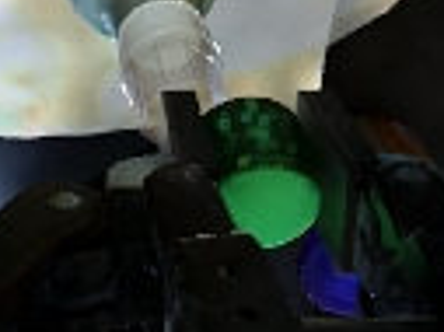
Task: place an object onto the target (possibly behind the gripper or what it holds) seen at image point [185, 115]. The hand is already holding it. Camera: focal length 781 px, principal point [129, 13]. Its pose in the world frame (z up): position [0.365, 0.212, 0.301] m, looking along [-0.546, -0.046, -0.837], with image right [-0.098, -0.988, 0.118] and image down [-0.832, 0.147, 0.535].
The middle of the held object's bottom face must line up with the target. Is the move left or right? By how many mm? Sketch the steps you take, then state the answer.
Leading end at [244, 141], target at [185, 115]
Gap along the axis ≈ 8.7 mm
Pushed straight on, it lands at [234, 115]
Its miss has a component of 47.6 px right
Scale that way ≈ 4.48 px/mm
Offset = 47.6 / 4.48 = 10.6 mm
Answer: left, 10.6 mm
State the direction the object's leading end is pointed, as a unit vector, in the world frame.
[-0.02, -0.06, -1.00]
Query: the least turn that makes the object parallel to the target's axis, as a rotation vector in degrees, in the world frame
[3, -1, 0]
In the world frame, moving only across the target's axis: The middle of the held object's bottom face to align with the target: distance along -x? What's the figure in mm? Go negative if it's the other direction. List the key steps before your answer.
Move right ≈ -10.6 mm, along [0.19, -0.98, 0.00]
Move to the far side ≈ -4.2 mm, along [-0.98, -0.19, 0.00]
x: -10.6 × 0.19 + -4.2 × -0.98 = 2.1 mm
Answer: -2.1
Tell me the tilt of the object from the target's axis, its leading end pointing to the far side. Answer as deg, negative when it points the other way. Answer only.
2
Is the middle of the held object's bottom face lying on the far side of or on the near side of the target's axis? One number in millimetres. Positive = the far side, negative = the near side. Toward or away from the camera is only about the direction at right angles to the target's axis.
4.2
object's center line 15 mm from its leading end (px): [258, 191]
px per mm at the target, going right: 4.5
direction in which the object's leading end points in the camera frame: [-0.06, -0.53, 0.85]
